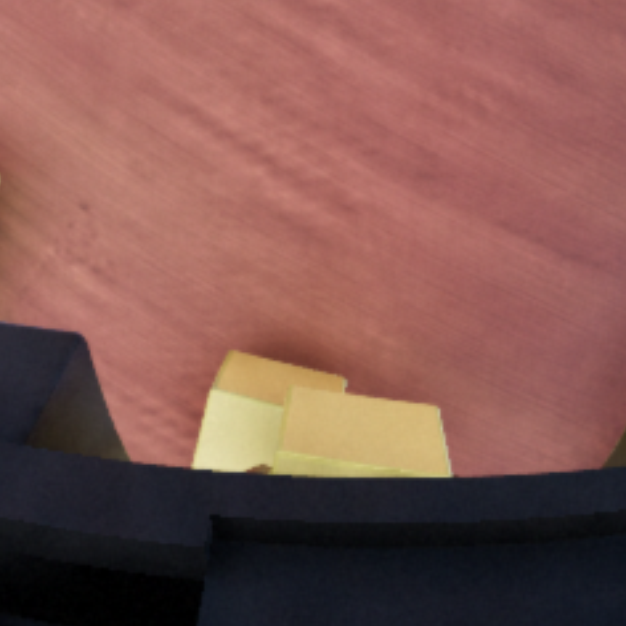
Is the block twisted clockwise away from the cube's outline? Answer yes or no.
No
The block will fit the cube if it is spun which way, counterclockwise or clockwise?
clockwise
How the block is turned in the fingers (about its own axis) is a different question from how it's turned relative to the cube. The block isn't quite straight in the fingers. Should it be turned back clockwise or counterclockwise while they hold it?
It should be turned back counterclockwise, 8.1 degrees.
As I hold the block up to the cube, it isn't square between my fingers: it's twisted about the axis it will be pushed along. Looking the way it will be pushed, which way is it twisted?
Clockwise
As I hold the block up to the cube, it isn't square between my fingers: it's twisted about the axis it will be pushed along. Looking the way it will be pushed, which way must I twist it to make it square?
Counterclockwise
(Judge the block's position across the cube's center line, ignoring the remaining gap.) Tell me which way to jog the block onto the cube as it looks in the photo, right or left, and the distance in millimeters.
Left, 18 millimeters
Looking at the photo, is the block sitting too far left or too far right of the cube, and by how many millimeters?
Too far right, 18 mm
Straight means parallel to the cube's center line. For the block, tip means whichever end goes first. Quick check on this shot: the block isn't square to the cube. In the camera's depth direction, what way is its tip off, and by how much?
Toward the camera, 4.5°
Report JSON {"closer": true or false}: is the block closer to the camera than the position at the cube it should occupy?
{"closer": true}
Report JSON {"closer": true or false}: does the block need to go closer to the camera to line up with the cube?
{"closer": false}
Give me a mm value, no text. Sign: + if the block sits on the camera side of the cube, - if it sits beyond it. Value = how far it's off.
7
